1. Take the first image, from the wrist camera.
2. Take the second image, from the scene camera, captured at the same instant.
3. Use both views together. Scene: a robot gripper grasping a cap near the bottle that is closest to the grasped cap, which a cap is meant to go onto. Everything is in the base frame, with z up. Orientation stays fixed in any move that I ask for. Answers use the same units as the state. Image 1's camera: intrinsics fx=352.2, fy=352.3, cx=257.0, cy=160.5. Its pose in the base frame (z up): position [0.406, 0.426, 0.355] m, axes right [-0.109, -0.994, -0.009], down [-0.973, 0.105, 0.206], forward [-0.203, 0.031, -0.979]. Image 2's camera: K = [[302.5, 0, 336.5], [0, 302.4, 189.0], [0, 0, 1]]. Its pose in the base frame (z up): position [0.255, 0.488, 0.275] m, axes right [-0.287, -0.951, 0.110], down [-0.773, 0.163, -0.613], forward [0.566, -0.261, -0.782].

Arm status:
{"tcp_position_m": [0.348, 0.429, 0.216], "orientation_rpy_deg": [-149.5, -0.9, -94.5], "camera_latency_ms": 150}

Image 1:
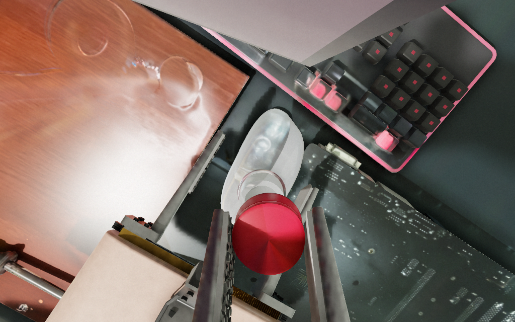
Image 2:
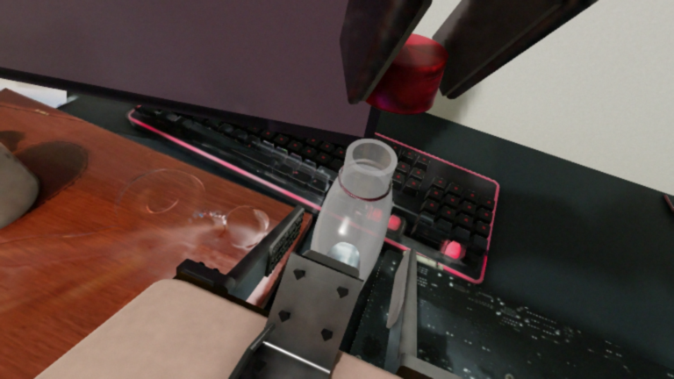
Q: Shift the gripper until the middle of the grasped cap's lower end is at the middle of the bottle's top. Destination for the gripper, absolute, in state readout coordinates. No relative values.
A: [0.348, 0.432, 0.181]
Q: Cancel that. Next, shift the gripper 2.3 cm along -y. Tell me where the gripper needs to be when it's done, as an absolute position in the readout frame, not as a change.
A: [0.348, 0.406, 0.216]
